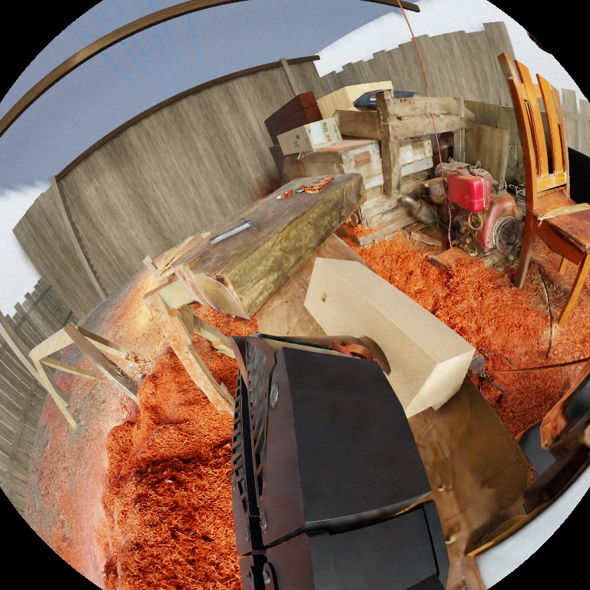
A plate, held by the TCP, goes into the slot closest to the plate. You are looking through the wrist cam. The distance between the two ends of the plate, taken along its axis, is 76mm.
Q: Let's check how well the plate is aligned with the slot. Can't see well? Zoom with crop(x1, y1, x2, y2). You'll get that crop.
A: crop(130, 210, 410, 490)
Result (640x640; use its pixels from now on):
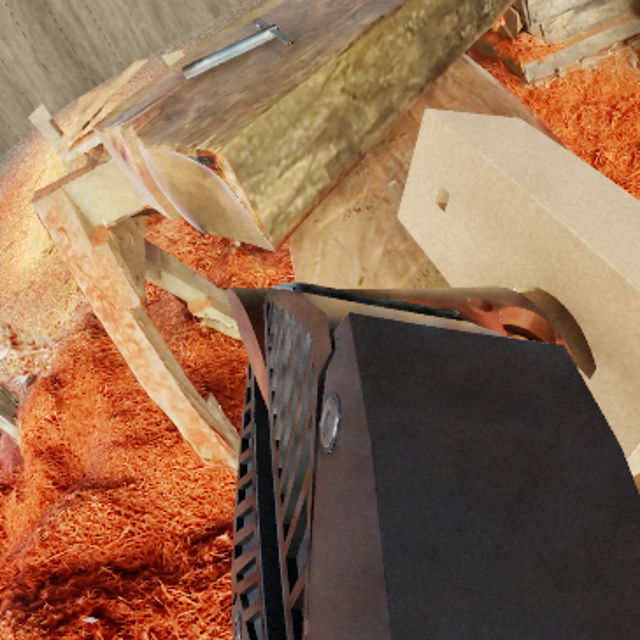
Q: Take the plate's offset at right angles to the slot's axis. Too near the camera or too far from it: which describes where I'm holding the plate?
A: Too near the camera.
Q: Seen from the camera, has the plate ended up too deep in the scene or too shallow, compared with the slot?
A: Too shallow
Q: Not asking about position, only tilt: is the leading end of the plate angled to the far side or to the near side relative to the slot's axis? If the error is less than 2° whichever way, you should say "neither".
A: far side
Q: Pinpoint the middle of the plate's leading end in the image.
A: (538, 321)
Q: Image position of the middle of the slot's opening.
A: (555, 319)
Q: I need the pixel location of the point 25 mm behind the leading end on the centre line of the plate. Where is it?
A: (466, 328)
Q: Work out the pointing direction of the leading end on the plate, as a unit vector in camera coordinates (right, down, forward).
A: [0.84, 0.09, 0.54]
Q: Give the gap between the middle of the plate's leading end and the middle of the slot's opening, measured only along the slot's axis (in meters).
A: 0.0108
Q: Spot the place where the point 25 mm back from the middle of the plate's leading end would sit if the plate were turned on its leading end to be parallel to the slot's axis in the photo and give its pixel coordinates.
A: (456, 333)
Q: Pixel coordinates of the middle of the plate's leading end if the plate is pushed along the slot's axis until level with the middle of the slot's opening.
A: (568, 316)
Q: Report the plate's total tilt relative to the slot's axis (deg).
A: 9
